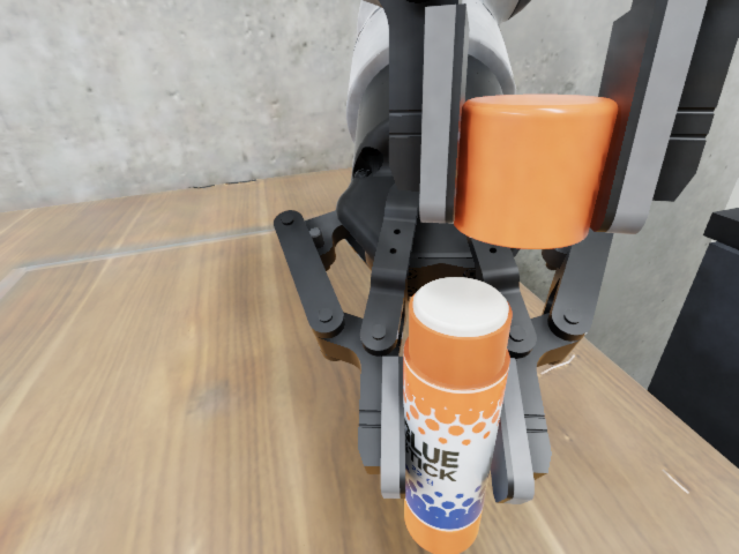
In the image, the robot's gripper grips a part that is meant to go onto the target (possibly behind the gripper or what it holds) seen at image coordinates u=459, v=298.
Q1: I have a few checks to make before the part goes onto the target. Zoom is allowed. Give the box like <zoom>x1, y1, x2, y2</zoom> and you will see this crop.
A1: <zoom>320, 60, 710, 450</zoom>
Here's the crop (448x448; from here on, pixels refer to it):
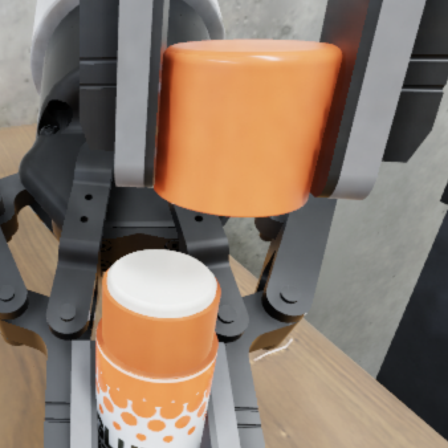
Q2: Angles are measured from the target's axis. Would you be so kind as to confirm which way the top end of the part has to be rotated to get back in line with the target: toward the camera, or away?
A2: Toward
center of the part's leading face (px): x=226, y=188
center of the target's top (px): x=160, y=273
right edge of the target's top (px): x=217, y=280
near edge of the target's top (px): x=154, y=306
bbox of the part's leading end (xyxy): [152, 165, 307, 218]
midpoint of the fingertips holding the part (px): x=233, y=144
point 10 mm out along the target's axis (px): x=163, y=232
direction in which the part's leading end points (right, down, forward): [0.03, 0.88, 0.47]
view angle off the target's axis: 56 degrees
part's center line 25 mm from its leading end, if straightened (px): x=248, y=43
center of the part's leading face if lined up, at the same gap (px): x=166, y=188
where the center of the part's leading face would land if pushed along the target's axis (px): x=213, y=274
